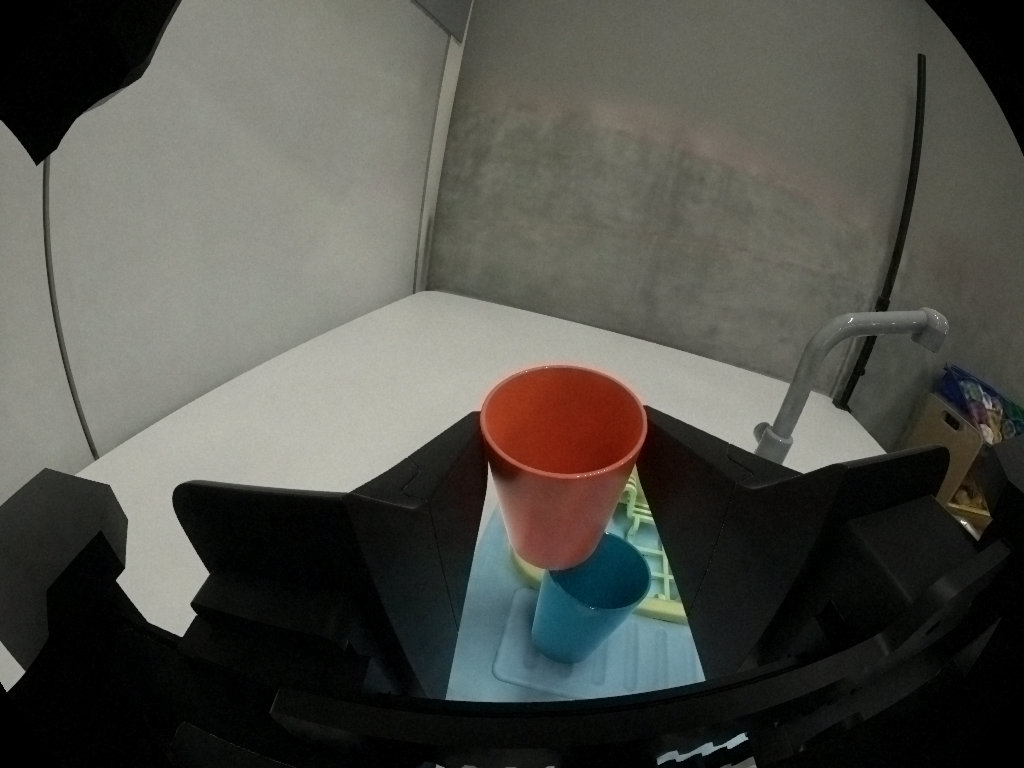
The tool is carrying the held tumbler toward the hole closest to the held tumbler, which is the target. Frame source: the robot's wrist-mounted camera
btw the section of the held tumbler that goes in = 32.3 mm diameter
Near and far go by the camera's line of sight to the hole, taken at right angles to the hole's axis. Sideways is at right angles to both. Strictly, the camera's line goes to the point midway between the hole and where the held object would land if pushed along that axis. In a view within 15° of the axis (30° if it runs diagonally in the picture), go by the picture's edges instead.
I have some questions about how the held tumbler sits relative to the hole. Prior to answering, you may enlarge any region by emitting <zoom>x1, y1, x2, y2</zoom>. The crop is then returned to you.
<zoom>350, 290, 760, 700</zoom>
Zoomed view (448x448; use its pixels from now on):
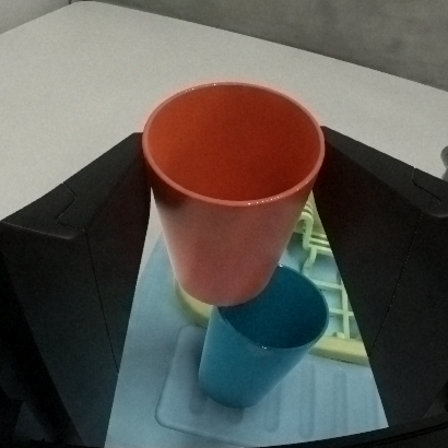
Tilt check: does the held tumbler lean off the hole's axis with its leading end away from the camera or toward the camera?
away
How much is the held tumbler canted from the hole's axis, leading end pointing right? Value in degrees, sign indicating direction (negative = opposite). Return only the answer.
5
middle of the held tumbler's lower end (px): [222, 263]
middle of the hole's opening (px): [274, 302]
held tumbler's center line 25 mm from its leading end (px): [227, 213]
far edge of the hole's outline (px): [285, 267]
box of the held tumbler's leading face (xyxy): [172, 223, 272, 307]
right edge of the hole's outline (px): [326, 320]
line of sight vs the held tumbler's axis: 32 degrees
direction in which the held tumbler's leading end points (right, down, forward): [0.03, 0.80, 0.60]
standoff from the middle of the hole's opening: 16.7 mm
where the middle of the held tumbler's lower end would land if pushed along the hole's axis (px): [211, 297]
